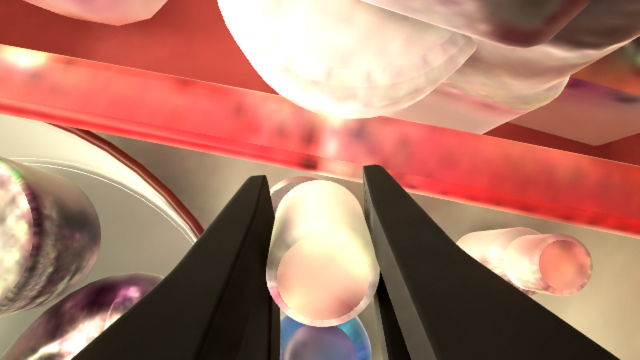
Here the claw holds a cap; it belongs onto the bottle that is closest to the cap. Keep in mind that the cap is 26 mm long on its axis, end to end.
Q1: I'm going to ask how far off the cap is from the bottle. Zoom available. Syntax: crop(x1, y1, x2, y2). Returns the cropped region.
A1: crop(240, 140, 450, 350)
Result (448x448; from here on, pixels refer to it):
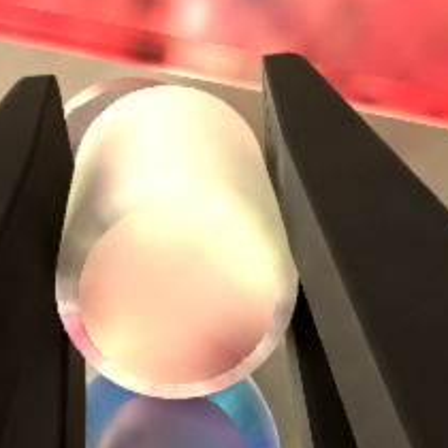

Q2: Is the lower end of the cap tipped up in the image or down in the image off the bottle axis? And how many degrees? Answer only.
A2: Up, 21 degrees

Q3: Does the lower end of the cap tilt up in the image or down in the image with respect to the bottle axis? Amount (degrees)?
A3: Up, 21 degrees

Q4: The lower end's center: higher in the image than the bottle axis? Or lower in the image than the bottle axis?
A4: Lower

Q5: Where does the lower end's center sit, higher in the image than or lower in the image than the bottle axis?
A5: Lower

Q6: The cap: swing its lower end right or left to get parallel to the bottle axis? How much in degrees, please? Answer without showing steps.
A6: Right, 2 degrees
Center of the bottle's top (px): [121, 154]
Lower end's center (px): [168, 172]
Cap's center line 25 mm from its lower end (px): [177, 289]
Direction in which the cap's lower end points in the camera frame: [-0.02, -0.25, 0.97]

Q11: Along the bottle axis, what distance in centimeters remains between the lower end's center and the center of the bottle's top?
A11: Hard to tell from nearly end-on: about 0.10 to 1.40 cm. A side view would help.
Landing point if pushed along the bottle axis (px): [169, 175]
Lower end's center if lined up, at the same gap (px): [118, 150]
